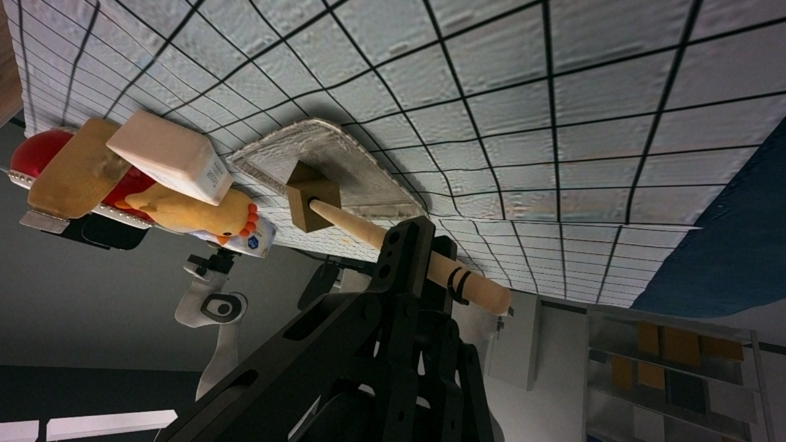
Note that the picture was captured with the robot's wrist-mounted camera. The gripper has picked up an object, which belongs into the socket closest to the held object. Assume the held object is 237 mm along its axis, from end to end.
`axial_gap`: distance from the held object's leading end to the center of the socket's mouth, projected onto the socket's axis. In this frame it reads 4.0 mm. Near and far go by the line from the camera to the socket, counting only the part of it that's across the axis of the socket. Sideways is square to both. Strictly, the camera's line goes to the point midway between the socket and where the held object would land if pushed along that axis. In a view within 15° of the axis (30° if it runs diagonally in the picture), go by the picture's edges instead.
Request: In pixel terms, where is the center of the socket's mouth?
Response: [314, 202]

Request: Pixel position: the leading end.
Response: [314, 204]

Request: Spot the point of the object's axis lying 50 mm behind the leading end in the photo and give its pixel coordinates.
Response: [328, 211]

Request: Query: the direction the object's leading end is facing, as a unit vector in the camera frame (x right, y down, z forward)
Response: [-0.52, -0.19, 0.83]

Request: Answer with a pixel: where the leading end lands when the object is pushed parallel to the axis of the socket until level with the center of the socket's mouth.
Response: [313, 203]

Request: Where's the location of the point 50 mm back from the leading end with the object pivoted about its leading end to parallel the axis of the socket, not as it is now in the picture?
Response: [336, 214]

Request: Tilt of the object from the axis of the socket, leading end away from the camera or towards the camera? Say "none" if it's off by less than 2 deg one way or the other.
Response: Away

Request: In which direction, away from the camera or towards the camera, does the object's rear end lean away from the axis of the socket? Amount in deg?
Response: Towards, 9 deg
